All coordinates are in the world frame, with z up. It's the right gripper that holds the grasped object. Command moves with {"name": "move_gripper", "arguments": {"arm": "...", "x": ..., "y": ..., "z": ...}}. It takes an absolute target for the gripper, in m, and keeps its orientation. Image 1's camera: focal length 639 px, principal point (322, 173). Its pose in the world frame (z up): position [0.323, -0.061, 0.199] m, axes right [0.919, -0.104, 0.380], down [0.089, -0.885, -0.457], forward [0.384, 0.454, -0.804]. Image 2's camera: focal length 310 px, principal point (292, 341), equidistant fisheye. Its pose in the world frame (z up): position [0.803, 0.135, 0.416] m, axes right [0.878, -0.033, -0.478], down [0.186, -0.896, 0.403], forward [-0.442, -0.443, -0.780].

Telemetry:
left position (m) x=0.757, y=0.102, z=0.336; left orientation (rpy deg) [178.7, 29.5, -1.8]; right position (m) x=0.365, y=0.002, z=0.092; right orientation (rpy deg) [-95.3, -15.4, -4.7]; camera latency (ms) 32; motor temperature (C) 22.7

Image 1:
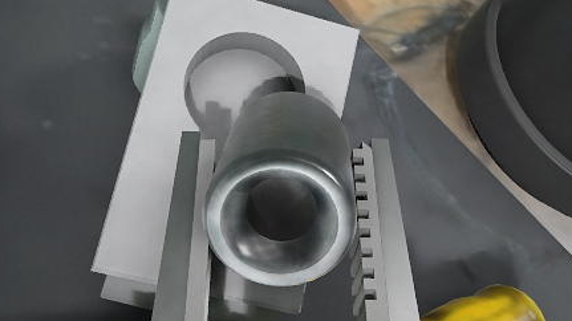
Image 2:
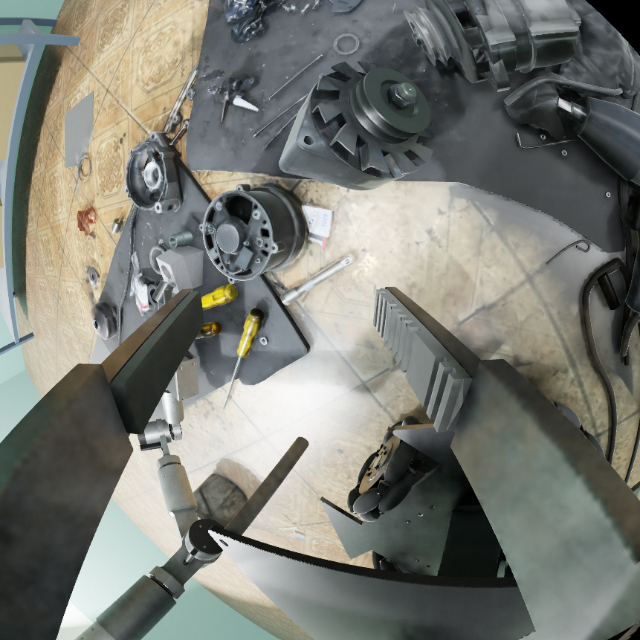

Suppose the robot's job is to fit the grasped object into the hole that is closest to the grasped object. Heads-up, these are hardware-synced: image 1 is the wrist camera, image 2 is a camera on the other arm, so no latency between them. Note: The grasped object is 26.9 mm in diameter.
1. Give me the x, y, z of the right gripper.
x=0.365, y=0.002, z=0.092

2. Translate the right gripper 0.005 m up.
{"name": "move_gripper", "arguments": {"arm": "right", "x": 0.365, "y": 0.002, "z": 0.097}}
